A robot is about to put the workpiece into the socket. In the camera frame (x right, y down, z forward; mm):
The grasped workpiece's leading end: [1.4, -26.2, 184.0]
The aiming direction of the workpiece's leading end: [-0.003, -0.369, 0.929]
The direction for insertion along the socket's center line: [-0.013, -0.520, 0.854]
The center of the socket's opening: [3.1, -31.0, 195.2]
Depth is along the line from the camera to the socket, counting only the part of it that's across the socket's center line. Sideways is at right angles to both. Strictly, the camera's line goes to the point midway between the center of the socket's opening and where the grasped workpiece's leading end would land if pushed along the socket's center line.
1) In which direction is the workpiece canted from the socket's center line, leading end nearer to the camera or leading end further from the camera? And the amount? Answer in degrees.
10° further
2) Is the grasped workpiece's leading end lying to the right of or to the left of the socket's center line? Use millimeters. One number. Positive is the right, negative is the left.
-1.8
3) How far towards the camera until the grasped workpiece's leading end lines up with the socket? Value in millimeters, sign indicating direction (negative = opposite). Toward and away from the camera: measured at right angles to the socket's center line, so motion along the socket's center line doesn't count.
-1.9
